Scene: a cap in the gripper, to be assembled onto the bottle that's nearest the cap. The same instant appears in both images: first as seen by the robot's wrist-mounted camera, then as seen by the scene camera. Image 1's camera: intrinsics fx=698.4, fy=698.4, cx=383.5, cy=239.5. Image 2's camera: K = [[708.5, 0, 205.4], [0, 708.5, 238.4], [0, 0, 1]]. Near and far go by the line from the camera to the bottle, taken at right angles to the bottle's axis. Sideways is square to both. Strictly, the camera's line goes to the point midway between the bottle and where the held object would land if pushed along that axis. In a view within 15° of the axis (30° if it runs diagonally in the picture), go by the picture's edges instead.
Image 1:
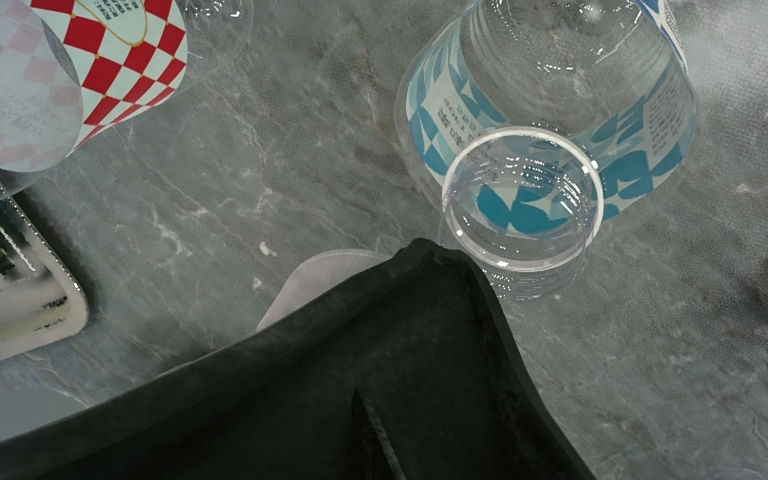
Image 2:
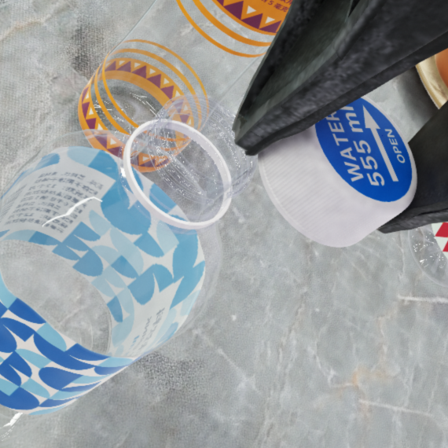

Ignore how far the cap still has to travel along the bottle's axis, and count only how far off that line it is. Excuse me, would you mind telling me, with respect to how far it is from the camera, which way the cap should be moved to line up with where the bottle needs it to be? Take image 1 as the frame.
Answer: Nearer the camera
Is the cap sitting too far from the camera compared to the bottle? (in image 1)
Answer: Yes
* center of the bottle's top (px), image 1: [507, 243]
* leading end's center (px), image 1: [367, 327]
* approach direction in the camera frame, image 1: [0.28, -0.51, 0.82]
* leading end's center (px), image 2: [316, 181]
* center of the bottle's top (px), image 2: [213, 140]
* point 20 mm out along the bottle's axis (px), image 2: [264, 90]
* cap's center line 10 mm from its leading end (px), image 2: [348, 157]
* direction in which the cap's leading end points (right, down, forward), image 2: [-0.52, 0.42, 0.74]
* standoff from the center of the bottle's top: 17 mm
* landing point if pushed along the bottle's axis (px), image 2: [269, 217]
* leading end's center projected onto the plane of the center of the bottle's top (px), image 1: [394, 271]
